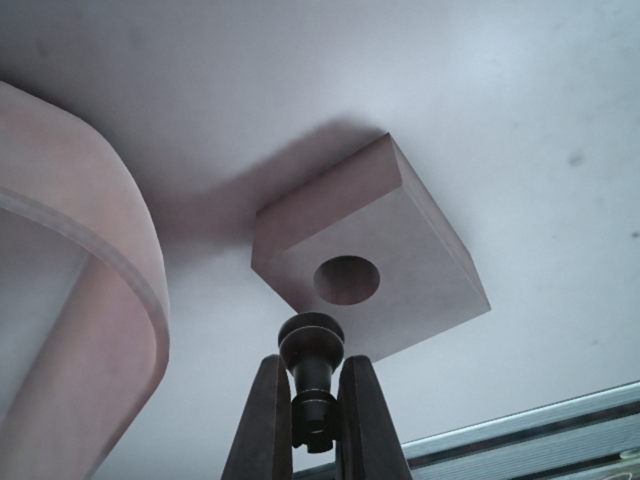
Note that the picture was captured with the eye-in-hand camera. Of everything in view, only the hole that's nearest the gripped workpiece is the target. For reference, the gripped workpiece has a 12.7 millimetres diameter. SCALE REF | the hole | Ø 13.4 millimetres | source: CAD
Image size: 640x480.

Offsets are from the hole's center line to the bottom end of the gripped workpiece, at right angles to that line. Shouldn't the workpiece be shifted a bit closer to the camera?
Yes
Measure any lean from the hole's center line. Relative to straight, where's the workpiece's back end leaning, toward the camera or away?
It's leaning toward the camera.
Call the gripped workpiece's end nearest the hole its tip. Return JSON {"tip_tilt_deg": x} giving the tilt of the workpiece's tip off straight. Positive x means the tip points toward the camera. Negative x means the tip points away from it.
{"tip_tilt_deg": -4}
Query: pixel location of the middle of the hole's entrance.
(346, 281)
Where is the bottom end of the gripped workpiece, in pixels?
(311, 335)
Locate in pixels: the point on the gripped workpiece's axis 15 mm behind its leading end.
(313, 398)
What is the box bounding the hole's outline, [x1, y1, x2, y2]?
[312, 255, 380, 305]
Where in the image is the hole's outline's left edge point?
(312, 283)
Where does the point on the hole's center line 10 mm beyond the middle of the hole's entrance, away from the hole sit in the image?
(350, 318)
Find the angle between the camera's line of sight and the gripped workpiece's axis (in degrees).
44
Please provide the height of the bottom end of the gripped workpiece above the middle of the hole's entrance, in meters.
0.0086
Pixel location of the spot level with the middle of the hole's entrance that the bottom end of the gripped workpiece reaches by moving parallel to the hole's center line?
(310, 303)
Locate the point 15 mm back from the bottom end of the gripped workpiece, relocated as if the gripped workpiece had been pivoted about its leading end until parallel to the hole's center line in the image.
(312, 402)
